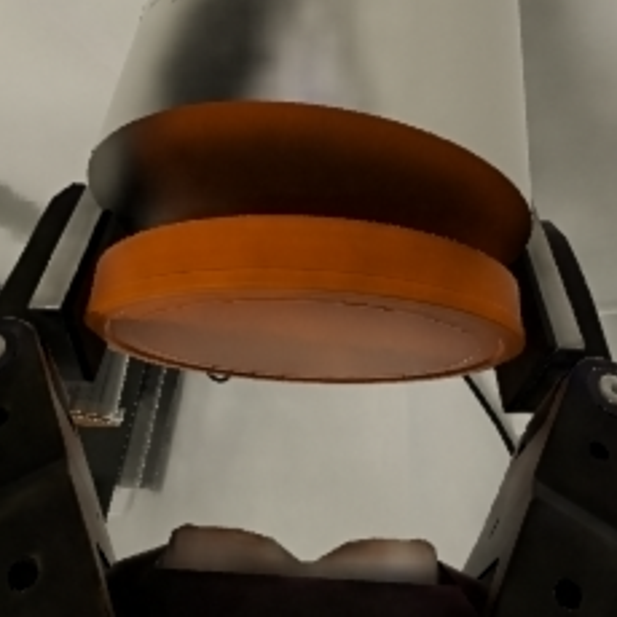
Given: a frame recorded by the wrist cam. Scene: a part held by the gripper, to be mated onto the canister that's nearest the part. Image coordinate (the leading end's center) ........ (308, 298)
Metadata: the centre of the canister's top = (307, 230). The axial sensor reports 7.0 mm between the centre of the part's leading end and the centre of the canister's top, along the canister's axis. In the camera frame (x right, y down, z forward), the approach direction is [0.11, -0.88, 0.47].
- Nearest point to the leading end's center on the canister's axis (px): (302, 269)
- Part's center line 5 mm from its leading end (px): (306, 325)
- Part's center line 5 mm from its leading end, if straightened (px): (304, 324)
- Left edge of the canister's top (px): (95, 202)
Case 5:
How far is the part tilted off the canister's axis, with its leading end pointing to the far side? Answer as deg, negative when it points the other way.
-0.2
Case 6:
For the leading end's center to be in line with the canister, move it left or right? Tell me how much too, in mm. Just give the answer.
1.7 mm left
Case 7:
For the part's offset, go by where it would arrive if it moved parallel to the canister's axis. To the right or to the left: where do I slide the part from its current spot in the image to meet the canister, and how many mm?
To the left, 1.7 mm
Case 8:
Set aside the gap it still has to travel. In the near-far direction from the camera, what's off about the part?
It's too far from the camera.
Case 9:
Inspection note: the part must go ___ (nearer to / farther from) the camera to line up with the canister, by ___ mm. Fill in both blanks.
Nearer to, 16.1 mm
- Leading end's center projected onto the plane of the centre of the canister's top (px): (312, 264)
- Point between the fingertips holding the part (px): (316, 180)
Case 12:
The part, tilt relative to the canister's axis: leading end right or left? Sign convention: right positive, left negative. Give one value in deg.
-4.1
